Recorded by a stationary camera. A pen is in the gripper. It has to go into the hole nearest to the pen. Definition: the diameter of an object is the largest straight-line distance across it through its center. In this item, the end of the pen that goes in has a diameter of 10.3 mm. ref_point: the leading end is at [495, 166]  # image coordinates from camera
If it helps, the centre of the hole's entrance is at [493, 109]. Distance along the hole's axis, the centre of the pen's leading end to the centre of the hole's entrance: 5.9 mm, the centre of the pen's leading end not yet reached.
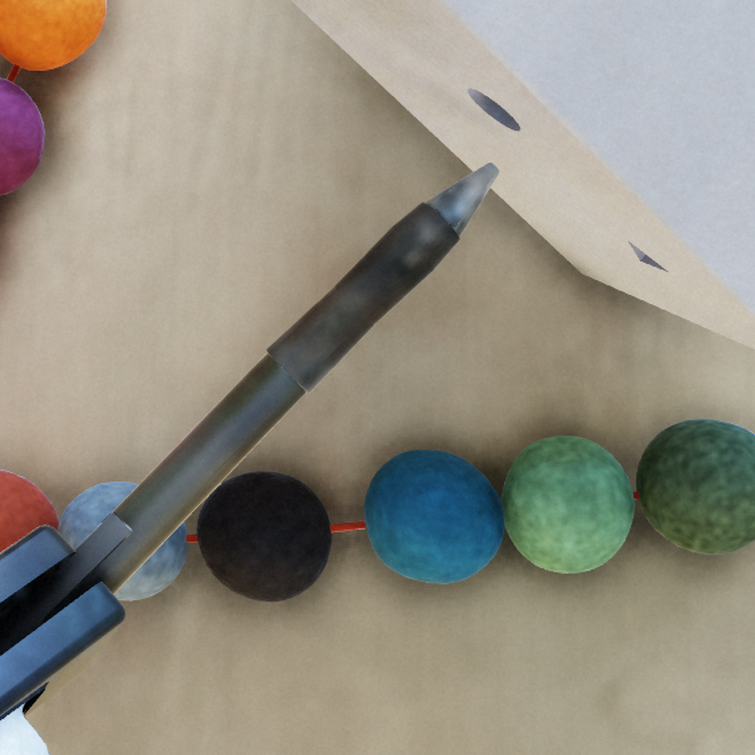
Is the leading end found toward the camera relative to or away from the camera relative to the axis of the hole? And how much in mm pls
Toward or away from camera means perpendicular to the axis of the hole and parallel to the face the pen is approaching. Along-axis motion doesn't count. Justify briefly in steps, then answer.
Leading end at [495, 166], hole at [493, 109]
Gap along the axis ≈ 5.9 mm
Pushed straight in, it lands at [516, 139]
Its miss has a component of 9.8 px away from the camera
Scale that way ≈ 1.22 px/mm
Offset = 9.8 / 1.22 = 8.0 mm
Final answer: 8.0 mm away

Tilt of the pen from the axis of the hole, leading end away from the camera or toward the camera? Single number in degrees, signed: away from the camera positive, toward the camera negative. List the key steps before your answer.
If it were straight, the pen would be seen about 80° from end-on
It's seen about 81° from end-on
Its rear end leans 81 - 80 = 1° away from the camera, so its leading end points toward the camera
Final answer: -1

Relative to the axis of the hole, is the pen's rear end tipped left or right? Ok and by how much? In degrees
6 degrees left

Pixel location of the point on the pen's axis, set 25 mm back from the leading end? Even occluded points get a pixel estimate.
[392, 270]

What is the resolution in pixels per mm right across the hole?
6.0

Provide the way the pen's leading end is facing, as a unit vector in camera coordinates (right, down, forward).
[0.70, -0.71, 0.03]
